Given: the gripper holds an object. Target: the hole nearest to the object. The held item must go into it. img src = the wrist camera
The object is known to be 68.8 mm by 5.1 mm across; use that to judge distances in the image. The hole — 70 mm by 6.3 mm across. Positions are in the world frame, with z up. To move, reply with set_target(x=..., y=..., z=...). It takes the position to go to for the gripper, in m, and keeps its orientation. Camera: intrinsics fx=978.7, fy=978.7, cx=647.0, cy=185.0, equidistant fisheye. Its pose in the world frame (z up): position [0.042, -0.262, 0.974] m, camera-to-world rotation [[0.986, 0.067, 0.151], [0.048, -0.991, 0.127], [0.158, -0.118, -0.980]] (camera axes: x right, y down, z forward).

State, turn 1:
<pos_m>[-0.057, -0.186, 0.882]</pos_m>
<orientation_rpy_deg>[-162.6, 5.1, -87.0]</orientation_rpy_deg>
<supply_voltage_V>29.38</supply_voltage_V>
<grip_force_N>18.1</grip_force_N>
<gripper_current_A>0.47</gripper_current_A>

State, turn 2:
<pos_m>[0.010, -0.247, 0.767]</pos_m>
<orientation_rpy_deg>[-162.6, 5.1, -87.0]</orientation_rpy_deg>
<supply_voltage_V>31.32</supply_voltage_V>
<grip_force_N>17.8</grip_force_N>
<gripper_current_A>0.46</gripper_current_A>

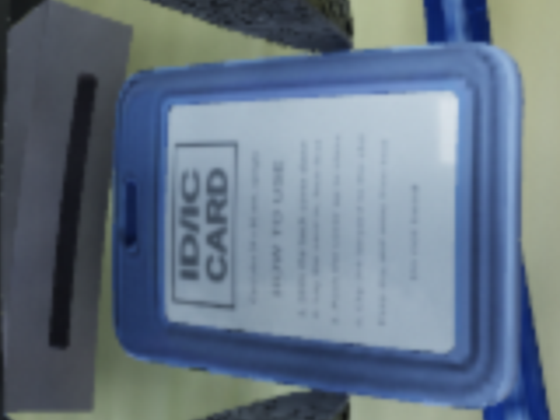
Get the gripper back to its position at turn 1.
set_target(x=-0.057, y=-0.186, z=0.882)
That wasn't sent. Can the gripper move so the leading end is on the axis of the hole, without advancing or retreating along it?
set_target(x=0.008, y=-0.247, z=0.771)
